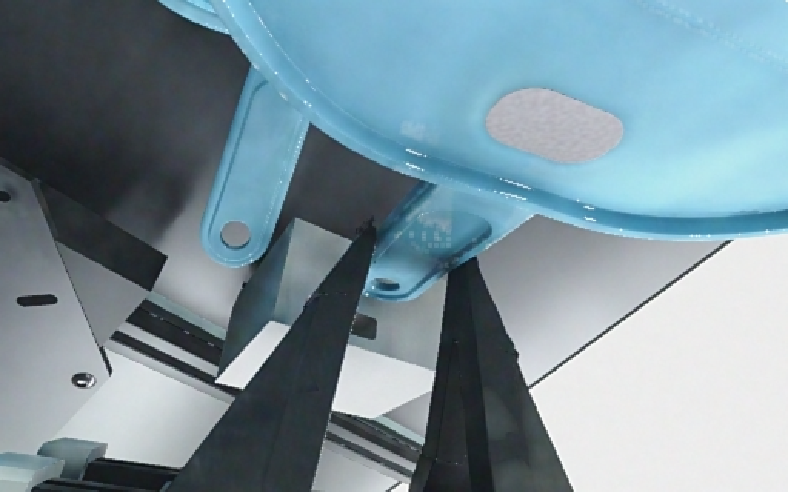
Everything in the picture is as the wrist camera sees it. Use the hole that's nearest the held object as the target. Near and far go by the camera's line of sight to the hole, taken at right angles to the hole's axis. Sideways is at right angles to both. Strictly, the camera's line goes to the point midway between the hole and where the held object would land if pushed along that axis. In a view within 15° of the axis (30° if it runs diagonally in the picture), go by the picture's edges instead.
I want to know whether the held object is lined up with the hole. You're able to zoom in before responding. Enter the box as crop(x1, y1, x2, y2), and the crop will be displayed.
crop(230, 102, 620, 492)
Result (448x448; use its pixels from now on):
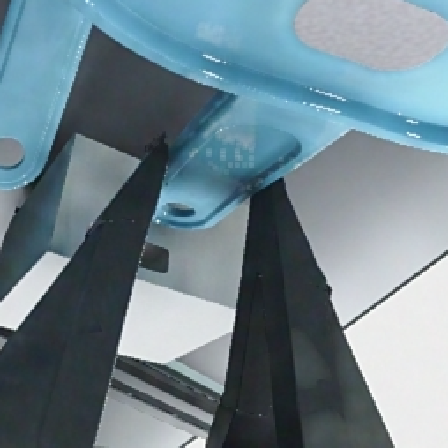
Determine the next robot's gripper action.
Swing the held object's tail end 18° to the far side, pivoting on its leading end. Shift the held object 18.4 mm to the near side. Then push it straight in.
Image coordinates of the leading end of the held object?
(165, 217)
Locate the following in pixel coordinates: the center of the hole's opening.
(128, 249)
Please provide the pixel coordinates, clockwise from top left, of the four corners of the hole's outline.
(88, 221), (169, 249), (168, 276), (83, 249)
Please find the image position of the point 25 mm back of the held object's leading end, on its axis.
(191, 194)
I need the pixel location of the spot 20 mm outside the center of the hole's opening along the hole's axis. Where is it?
(161, 221)
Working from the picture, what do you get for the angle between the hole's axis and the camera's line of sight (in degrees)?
37
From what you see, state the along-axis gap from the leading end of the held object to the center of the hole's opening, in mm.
2.2
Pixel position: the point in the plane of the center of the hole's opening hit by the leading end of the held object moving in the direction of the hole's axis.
(161, 220)
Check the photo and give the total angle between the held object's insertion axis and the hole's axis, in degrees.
18
